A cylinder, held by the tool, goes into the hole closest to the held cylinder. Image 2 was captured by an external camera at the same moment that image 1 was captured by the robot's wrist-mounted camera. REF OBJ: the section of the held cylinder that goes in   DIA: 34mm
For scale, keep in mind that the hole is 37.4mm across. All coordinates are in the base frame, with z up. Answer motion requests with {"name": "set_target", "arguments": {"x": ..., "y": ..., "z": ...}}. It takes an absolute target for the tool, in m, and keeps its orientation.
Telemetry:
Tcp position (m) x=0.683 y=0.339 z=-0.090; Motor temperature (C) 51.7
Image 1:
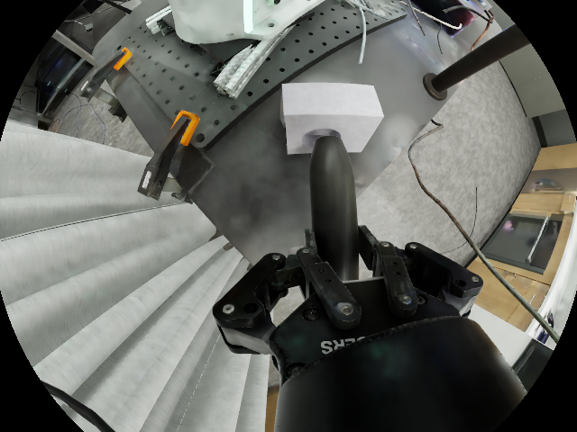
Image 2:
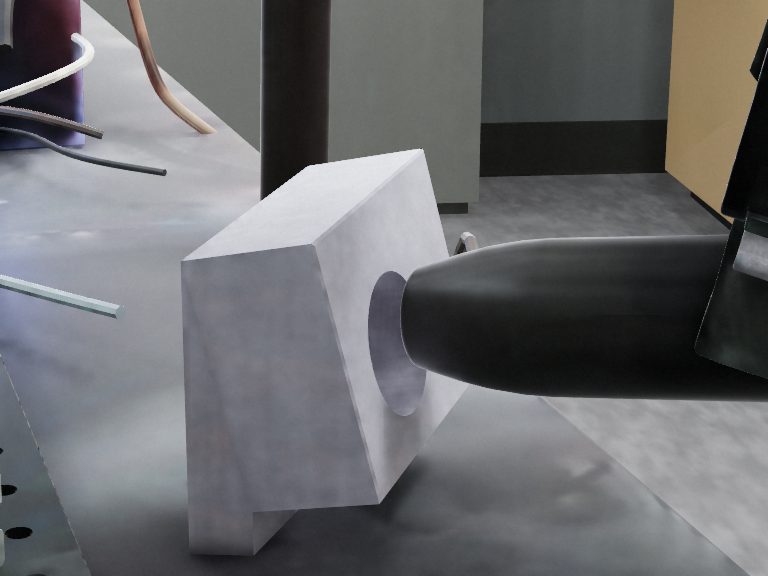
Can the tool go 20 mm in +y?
{"name": "set_target", "arguments": {"x": 0.683, "y": 0.359, "z": -0.090}}
